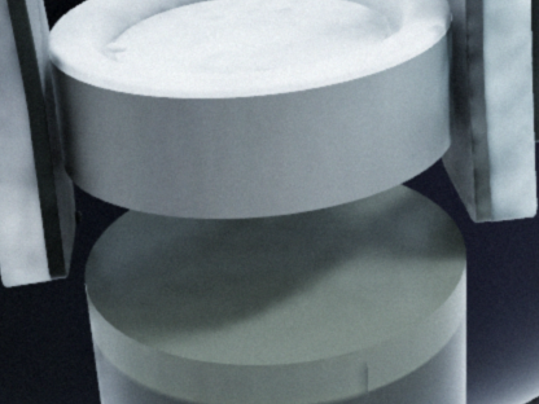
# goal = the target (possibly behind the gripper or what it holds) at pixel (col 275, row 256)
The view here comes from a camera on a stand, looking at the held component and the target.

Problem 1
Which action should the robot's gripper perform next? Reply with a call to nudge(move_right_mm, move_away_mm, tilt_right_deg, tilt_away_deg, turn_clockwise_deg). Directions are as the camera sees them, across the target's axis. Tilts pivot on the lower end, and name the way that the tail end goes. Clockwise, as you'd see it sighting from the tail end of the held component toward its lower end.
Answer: nudge(0.7, -2.7, 1, -5, 0)
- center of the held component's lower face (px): (259, 136)
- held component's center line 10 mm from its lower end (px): (250, 45)
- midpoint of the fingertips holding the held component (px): (270, 231)
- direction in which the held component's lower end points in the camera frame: [0.06, 0.90, 0.44]
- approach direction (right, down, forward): [0.04, 0.85, 0.52]
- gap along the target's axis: 12.9 mm
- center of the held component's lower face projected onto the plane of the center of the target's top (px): (267, 243)
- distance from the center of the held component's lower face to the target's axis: 2.8 mm
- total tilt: 5°
